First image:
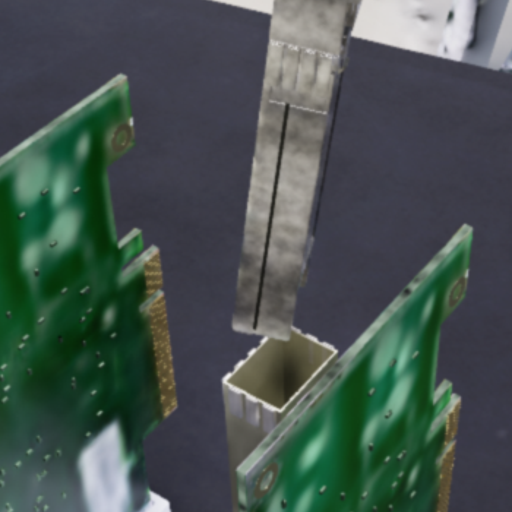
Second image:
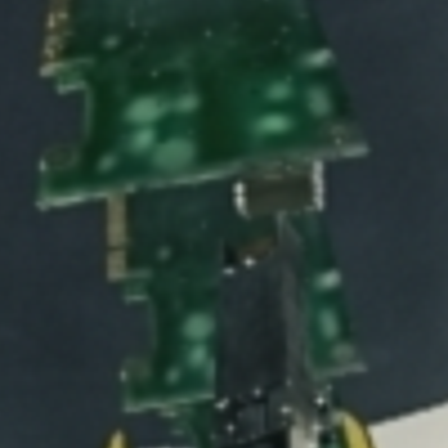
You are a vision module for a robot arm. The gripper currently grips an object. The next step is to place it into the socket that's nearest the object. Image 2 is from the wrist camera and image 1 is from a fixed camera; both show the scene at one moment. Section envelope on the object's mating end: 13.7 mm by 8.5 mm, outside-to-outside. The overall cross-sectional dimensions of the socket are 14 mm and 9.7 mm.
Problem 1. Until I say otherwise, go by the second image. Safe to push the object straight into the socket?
Not yet. Tilt the object's tail end 7° to the right and 5° further from the camera, pivoting on its leading end. Twist it 24° clockwise, as seen from its tail end. Move the object 5 mm to the right and 5 mm nearer to the camera. Then push it straight in.
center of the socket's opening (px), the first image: [281, 366]
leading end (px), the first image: [269, 309]
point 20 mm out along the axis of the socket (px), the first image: [278, 265]
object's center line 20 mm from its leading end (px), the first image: [285, 201]
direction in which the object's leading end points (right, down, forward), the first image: [-0.18, 0.73, 0.66]
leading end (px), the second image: [260, 237]
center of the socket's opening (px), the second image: [279, 195]
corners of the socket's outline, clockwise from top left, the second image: [239, 182], [314, 170], [316, 207], [245, 219]
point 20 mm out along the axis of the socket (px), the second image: [297, 274]
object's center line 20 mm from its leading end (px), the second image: [261, 315]
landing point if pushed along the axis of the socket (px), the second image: [257, 219]
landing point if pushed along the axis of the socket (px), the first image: [270, 332]
